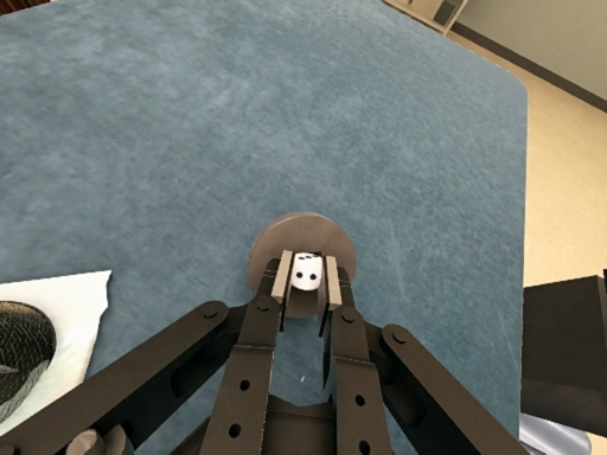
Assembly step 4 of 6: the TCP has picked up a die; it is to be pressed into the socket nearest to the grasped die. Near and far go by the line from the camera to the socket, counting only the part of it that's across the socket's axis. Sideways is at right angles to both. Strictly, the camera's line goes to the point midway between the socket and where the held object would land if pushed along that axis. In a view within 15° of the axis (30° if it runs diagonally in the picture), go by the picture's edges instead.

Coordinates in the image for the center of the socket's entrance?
[304, 269]

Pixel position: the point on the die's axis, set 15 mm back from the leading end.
[306, 275]

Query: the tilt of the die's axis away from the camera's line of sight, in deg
19°

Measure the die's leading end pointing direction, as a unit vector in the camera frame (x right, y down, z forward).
[0.04, -0.16, 0.99]

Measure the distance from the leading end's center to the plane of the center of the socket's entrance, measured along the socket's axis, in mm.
3.5 mm

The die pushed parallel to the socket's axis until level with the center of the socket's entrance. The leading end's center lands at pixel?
[305, 263]

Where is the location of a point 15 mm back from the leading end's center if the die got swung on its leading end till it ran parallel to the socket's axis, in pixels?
[312, 276]

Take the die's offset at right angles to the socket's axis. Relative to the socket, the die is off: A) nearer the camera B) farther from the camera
A

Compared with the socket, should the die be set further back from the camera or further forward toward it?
Further back

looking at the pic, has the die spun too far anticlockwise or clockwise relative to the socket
clockwise

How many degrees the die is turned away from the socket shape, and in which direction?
11° clockwise

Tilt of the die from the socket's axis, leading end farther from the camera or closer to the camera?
farther

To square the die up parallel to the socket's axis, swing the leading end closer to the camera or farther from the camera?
closer

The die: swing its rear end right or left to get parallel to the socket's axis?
right

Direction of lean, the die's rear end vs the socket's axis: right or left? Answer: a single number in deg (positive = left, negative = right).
10
